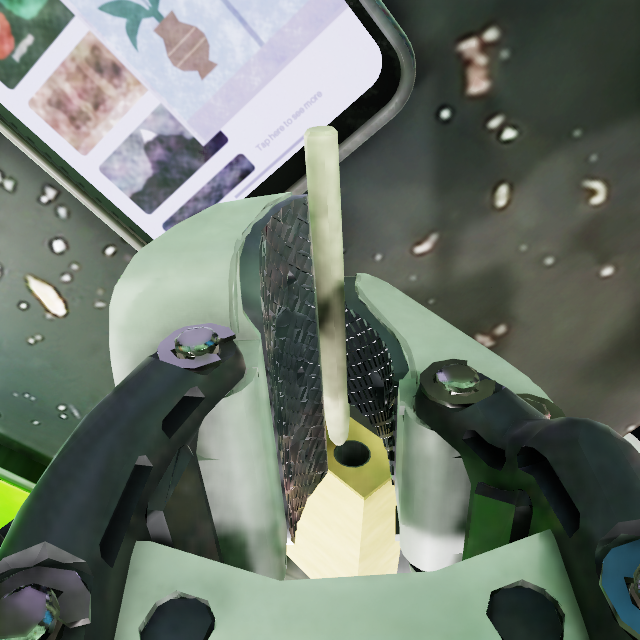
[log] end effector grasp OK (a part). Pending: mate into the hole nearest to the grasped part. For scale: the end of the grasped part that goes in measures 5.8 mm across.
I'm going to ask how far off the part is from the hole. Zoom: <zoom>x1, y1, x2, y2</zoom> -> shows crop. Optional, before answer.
<zoom>240, 340, 410, 510</zoom>
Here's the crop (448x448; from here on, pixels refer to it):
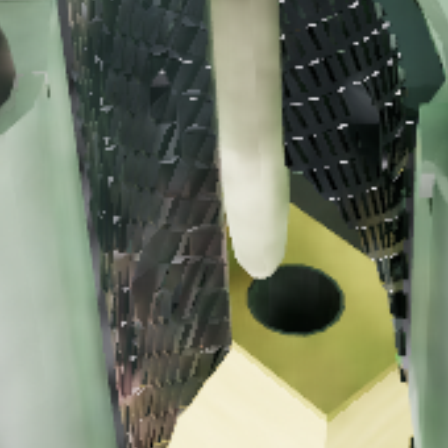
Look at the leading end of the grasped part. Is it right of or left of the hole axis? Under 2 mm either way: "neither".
left
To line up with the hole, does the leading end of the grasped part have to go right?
yes
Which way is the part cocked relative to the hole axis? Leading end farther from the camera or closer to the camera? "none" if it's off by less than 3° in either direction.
none
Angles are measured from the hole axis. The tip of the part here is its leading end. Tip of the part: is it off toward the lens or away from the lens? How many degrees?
Toward the lens, 2°
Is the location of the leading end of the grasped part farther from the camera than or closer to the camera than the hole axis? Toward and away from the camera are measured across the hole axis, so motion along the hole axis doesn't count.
farther
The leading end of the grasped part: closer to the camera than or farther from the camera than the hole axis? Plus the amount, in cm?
farther, 0.13 cm
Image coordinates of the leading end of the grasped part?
[261, 270]
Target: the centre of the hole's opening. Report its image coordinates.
[295, 299]
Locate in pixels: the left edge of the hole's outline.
[249, 296]
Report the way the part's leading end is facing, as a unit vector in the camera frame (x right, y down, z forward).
[0.06, 0.86, 0.51]
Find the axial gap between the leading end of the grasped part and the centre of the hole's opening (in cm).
0.19 cm
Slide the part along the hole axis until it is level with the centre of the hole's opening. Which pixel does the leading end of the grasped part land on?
[260, 286]
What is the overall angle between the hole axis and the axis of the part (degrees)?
5°
